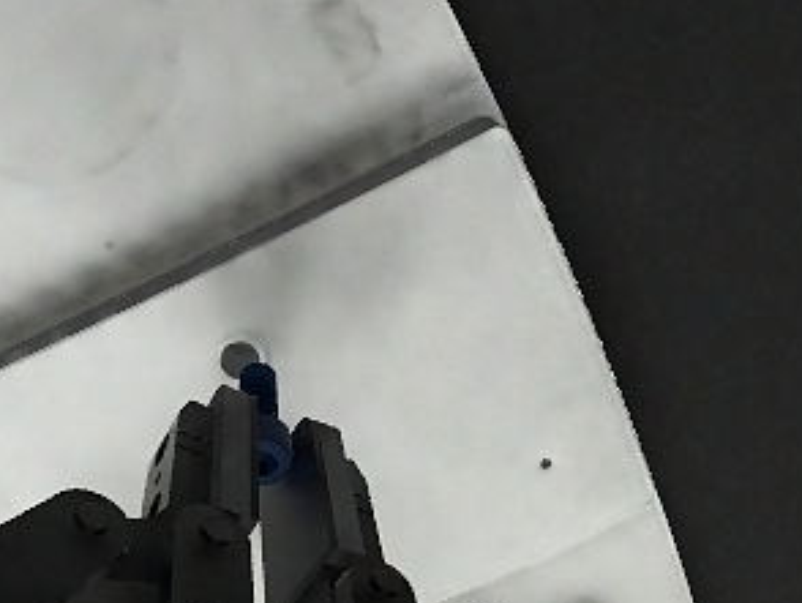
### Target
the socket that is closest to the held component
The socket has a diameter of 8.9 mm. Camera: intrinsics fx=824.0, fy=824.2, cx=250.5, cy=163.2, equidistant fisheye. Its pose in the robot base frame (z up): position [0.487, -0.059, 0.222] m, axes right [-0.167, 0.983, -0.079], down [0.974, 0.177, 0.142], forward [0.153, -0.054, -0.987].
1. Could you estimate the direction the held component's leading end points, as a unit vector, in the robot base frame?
[-0.24, -0.12, -0.96]

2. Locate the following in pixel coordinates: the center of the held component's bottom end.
[257, 375]

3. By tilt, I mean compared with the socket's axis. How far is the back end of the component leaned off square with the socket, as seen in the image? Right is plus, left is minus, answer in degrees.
7.4°

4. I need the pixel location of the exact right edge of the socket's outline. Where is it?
[259, 365]

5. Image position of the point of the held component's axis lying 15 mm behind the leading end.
[258, 420]

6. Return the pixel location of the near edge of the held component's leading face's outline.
[261, 361]

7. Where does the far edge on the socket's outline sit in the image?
[236, 378]

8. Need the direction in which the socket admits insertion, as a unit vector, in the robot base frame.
[0.00, 0.00, -1.00]

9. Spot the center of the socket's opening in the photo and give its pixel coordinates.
[239, 360]

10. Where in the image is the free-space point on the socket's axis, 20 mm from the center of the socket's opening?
[230, 397]

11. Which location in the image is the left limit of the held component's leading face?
[238, 373]

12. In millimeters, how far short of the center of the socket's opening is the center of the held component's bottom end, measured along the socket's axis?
7.1 mm

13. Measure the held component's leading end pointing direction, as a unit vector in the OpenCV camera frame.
[0.00, -0.39, 0.92]

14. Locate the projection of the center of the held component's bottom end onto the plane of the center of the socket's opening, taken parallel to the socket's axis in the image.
[259, 363]

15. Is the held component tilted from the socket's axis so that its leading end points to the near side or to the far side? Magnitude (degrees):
13.5 deg to the near side

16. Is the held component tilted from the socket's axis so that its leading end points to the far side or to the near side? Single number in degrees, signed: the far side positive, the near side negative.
-13.5
